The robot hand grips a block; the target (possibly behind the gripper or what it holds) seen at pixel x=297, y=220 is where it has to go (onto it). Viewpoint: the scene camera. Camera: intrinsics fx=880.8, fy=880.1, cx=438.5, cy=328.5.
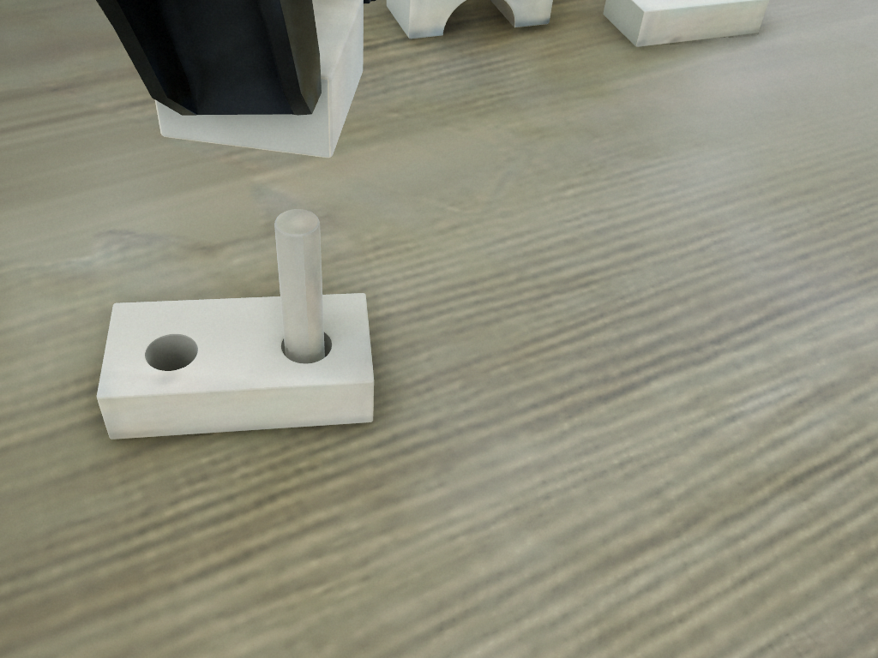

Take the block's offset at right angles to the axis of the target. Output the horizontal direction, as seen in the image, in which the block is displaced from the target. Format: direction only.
left

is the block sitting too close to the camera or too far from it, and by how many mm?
too close to the camera, 2.7 mm

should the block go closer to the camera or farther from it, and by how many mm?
farther from the camera, 2.7 mm

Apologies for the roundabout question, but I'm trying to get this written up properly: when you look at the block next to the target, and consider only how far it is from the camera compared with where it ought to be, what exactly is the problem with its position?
It's too close to the camera
